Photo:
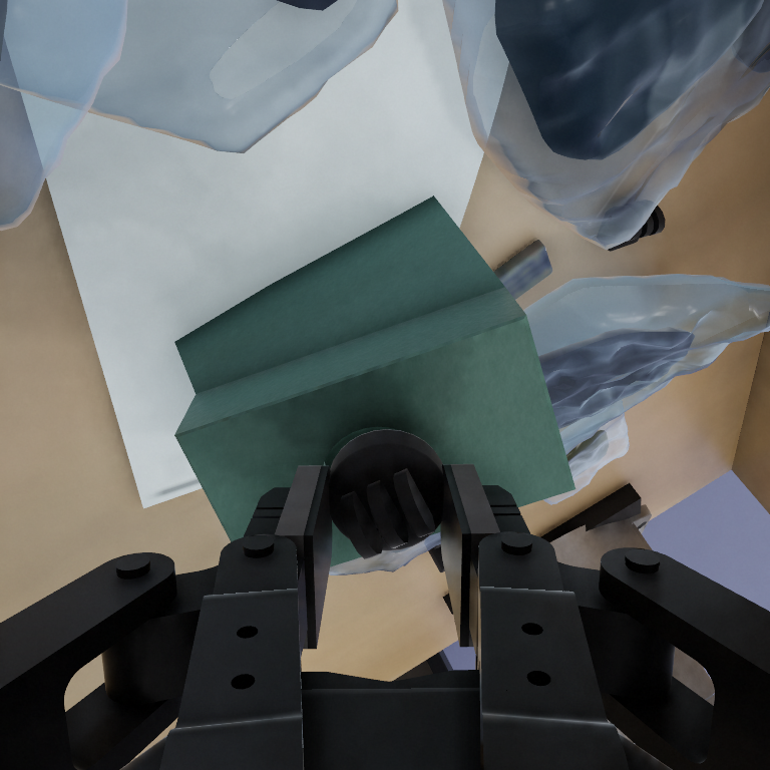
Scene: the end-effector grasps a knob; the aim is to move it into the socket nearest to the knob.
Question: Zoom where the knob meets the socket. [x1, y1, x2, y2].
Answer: [270, 330, 530, 590]
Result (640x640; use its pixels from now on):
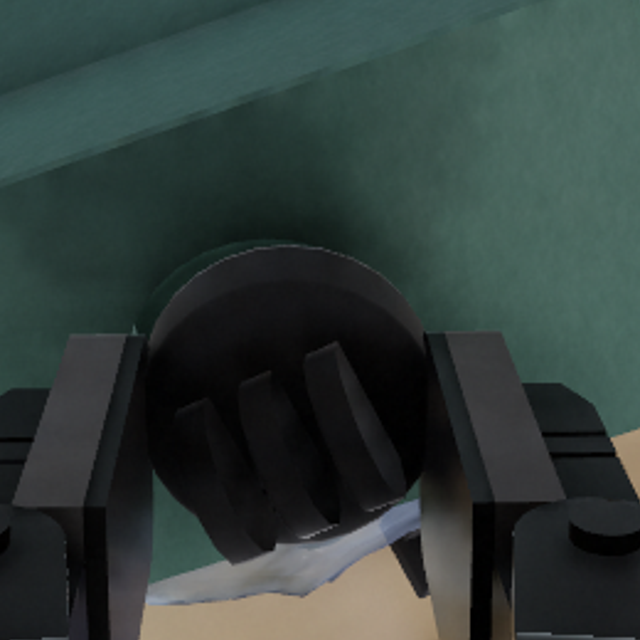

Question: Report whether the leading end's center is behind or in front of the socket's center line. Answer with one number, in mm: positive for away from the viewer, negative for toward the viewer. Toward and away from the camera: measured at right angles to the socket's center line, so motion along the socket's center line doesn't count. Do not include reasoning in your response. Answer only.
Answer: -5.1

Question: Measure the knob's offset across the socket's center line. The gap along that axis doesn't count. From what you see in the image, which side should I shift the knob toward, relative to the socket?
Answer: The left

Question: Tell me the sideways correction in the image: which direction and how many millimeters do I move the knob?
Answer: Left, 2.0 mm
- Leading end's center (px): (288, 372)
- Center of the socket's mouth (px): (266, 363)
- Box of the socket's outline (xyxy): [128, 239, 403, 481]
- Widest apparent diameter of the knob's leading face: 287 px
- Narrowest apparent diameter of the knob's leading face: 250 px
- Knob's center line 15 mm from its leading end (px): (290, 461)
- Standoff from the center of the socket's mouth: 10.6 mm
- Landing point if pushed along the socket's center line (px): (283, 317)
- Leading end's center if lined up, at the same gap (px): (269, 421)
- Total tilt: 2°
